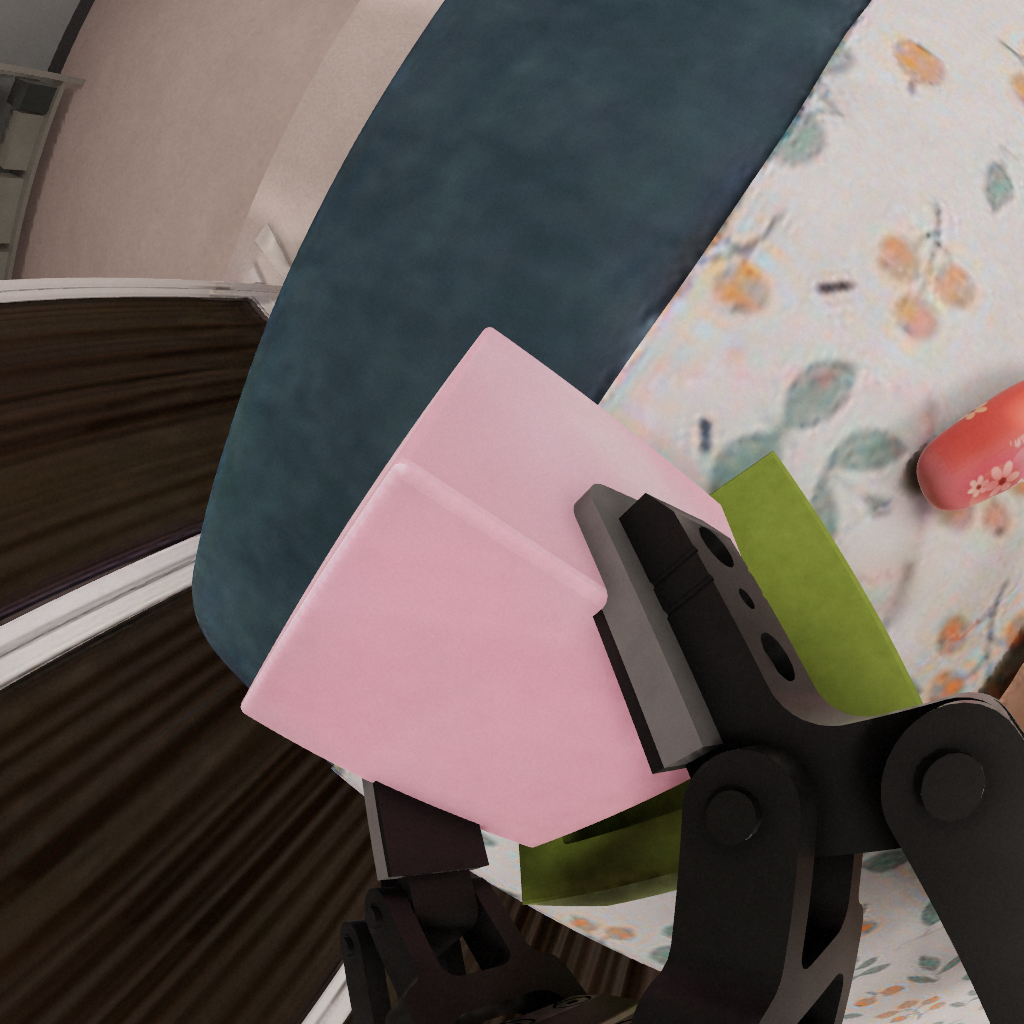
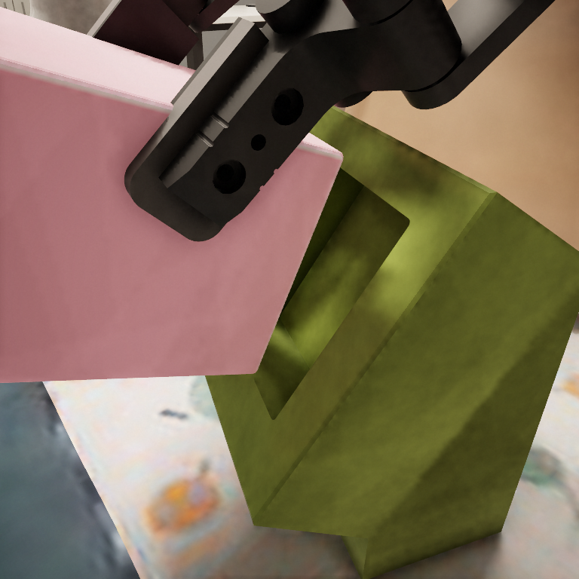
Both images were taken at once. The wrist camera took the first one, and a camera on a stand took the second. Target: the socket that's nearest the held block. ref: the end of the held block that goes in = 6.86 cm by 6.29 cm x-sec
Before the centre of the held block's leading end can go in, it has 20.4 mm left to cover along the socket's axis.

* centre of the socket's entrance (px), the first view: (654, 694)
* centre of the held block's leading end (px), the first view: (636, 679)
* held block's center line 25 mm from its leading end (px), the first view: (549, 629)
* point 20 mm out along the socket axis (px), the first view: (612, 670)
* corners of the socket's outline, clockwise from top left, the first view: (543, 651), (731, 539), (819, 749), (563, 845)
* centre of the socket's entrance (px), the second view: (291, 265)
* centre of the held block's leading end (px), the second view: (239, 216)
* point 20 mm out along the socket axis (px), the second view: (236, 241)
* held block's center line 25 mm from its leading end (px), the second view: (158, 204)
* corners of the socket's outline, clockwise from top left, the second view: (306, 142), (412, 221), (272, 422), (215, 293)
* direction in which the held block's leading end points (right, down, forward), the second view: [0.80, 0.05, 0.60]
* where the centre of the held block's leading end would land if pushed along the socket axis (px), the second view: (294, 242)
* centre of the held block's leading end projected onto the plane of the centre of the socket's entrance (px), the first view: (678, 703)
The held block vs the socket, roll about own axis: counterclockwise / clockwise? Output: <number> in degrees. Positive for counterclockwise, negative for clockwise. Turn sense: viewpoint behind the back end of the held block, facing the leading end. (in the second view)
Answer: 0
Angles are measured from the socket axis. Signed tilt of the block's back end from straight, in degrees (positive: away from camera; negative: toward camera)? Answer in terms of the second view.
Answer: -8°
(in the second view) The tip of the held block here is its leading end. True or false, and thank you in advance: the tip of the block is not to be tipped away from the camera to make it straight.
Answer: True
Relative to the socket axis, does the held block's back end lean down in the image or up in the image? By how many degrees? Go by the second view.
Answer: down, 15°
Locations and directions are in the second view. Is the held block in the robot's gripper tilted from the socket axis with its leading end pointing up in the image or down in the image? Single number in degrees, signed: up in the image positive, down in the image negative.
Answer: 15
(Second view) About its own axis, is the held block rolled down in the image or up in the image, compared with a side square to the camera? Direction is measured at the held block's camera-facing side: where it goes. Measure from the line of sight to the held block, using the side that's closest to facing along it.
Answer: down
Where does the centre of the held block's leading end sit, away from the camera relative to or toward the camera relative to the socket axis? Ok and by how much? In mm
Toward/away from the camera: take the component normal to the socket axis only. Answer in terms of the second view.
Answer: away, 4.4 mm
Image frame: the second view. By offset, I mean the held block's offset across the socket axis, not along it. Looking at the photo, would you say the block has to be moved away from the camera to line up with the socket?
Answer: No
